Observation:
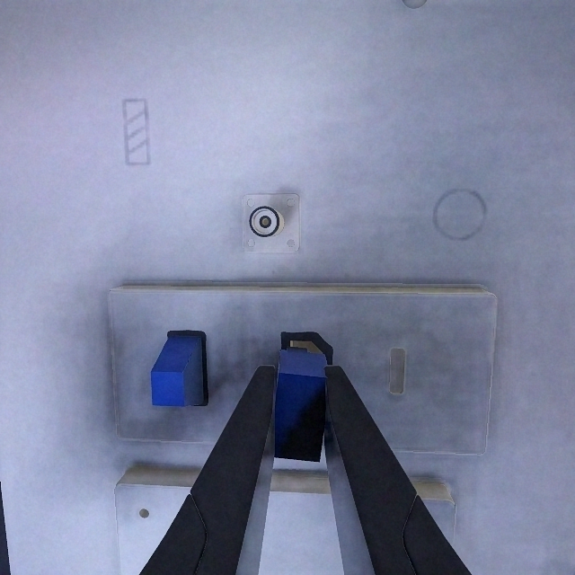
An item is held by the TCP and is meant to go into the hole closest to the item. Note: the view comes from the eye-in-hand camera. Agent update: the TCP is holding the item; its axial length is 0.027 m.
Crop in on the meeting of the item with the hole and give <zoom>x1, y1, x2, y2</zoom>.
<zoom>230, 310, 350, 430</zoom>
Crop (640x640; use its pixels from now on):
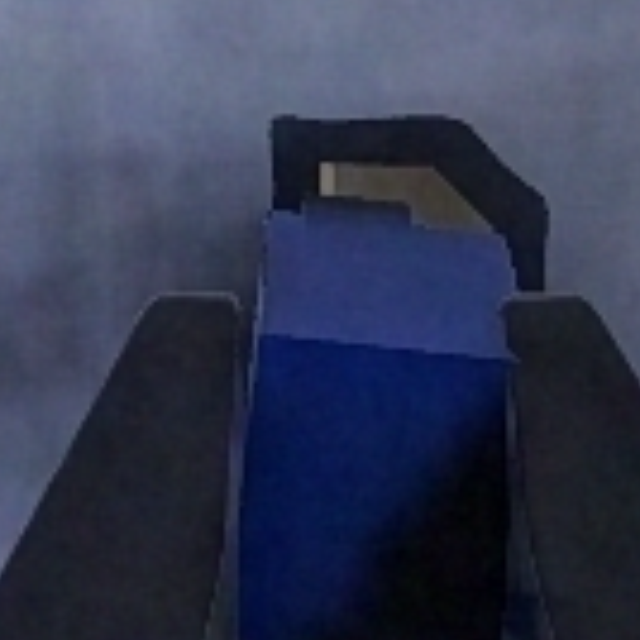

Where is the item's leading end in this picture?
[357, 341]

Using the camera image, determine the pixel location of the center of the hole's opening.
[401, 325]

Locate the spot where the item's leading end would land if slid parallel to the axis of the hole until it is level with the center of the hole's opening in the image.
[360, 324]

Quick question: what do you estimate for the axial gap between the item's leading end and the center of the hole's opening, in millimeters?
2.8 mm

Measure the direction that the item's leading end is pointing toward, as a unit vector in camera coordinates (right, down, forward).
[0.01, -0.16, 0.99]

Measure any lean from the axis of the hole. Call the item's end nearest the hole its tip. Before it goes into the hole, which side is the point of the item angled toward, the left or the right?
It's angled toward the left.

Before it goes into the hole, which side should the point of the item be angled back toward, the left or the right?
It should be angled back toward the right.

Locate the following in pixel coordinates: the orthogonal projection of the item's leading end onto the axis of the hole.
[399, 342]

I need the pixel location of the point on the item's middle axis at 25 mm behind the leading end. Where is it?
[368, 556]
